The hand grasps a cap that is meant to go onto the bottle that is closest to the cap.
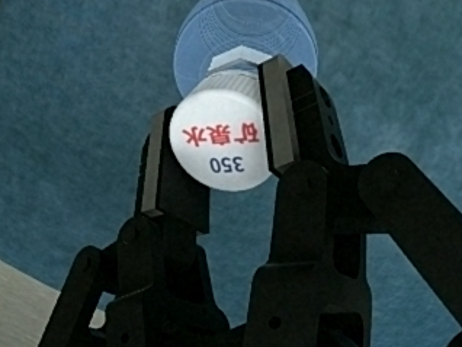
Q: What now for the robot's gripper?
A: Swing the cap's back end 13° right, pivoting on its leading end. Shift the cap 5 mm to the near side. Then guide it straight on.
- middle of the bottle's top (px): x=241, y=98
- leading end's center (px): x=238, y=119
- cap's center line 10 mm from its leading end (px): x=229, y=133
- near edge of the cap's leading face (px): x=244, y=70
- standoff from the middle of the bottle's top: 6 mm
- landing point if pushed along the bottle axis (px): x=239, y=111
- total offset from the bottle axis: 5 mm
